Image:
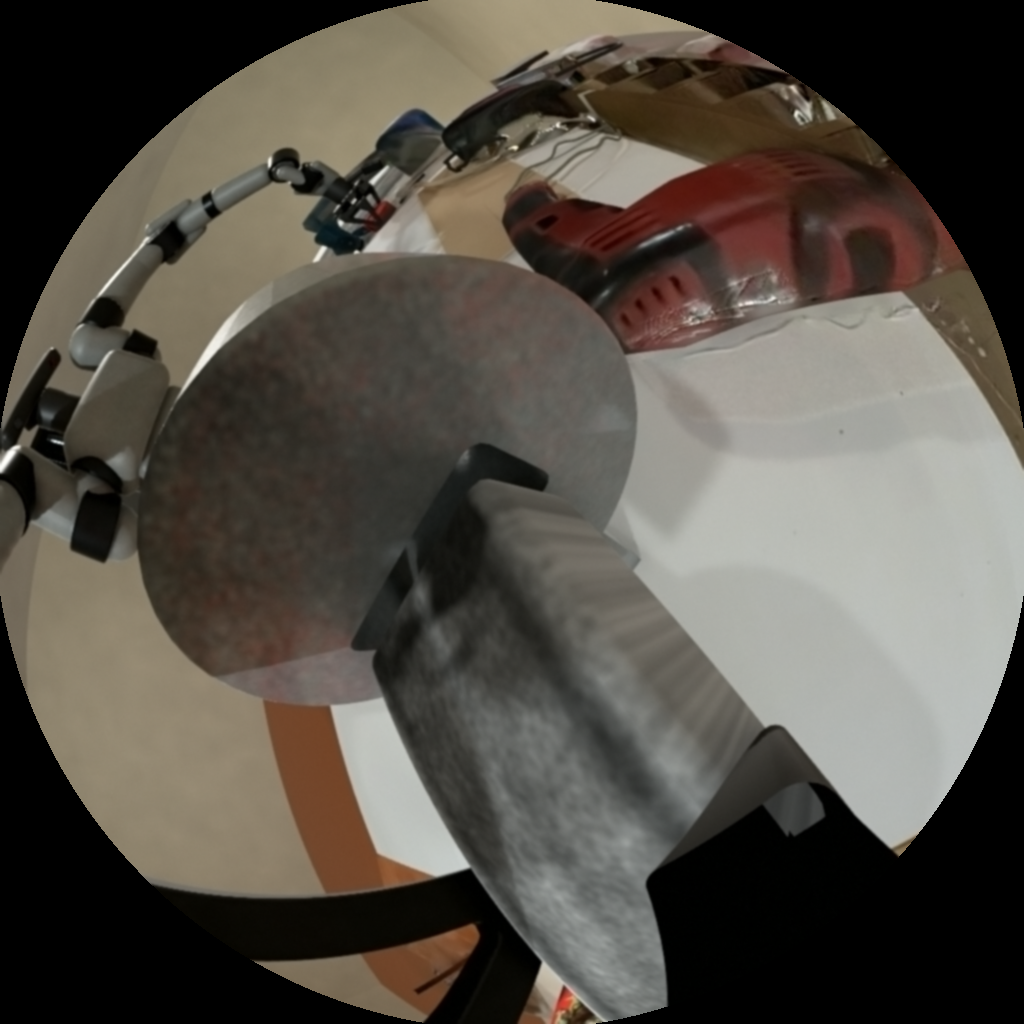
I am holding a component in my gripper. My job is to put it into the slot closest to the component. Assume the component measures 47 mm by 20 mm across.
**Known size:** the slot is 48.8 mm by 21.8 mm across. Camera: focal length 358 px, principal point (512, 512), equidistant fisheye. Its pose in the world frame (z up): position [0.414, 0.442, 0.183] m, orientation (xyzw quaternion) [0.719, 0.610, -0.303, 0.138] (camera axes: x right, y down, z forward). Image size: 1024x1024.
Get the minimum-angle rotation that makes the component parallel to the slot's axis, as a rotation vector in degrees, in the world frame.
[-2, 2, 4]
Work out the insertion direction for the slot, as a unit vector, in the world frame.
[-0.77, -0.64, 0.00]
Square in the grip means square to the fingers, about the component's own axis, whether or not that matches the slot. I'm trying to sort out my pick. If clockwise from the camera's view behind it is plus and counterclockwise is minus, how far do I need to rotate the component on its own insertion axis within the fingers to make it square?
6.9°
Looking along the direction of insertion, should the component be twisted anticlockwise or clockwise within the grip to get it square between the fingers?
clockwise
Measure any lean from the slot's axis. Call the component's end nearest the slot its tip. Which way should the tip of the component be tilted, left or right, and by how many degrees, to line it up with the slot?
Left, 4.6 degrees
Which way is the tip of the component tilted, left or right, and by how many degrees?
Right, 4.6 degrees
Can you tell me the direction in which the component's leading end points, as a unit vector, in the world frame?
[-0.81, -0.59, -0.05]
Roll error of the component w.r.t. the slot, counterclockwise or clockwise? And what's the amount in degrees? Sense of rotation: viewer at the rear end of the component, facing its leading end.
counterclockwise, 6.5°
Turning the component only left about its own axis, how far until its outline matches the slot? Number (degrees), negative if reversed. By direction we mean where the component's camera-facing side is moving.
-6.5
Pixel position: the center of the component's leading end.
(452, 585)
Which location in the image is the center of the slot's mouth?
(443, 569)
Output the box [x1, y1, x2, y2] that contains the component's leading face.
[366, 469, 560, 658]
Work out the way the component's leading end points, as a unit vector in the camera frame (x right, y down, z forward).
[-0.50, -0.64, 0.59]
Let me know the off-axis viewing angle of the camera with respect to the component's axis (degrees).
58.6°
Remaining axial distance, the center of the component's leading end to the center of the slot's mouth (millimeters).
4.2 mm
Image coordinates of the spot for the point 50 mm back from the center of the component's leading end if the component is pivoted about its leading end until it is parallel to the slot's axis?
(643, 828)
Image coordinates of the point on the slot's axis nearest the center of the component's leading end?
(454, 585)
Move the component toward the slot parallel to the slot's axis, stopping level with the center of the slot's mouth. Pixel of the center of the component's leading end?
(441, 569)
